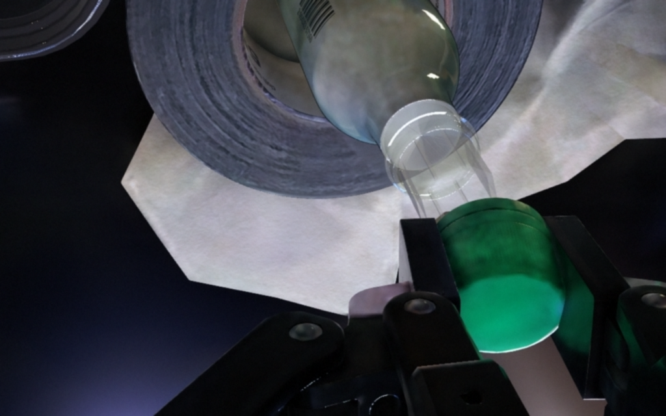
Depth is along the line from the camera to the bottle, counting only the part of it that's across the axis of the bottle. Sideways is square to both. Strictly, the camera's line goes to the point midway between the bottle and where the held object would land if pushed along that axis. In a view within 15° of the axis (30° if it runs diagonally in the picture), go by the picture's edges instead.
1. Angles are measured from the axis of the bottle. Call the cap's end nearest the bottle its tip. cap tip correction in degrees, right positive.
-12
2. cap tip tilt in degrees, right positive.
12
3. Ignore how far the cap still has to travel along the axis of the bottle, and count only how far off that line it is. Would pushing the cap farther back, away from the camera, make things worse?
No
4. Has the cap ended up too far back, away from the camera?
No
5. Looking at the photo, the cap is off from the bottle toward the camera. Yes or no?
Yes
